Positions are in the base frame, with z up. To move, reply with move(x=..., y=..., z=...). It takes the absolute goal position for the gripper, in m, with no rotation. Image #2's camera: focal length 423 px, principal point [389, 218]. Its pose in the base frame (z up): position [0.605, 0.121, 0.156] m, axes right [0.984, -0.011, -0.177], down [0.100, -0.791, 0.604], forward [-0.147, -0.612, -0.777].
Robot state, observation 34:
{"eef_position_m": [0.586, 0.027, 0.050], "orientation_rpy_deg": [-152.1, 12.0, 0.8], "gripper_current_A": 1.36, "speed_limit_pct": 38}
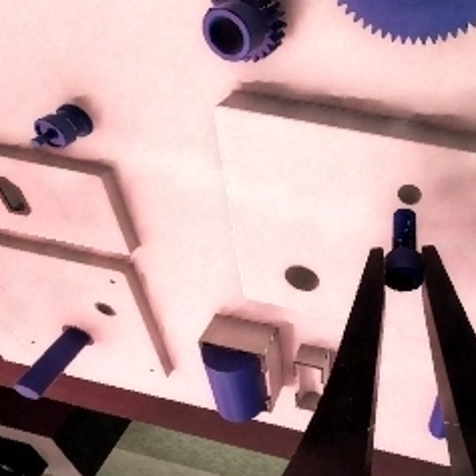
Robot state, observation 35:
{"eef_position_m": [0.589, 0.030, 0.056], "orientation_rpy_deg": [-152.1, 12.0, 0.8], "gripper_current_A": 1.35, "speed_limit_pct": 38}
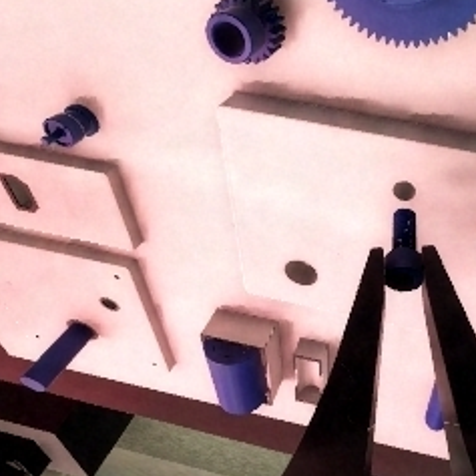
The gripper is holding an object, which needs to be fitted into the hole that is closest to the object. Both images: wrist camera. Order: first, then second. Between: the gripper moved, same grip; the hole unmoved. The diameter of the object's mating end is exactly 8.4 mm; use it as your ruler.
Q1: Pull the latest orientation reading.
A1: [-152.1, 12.0, 0.8]
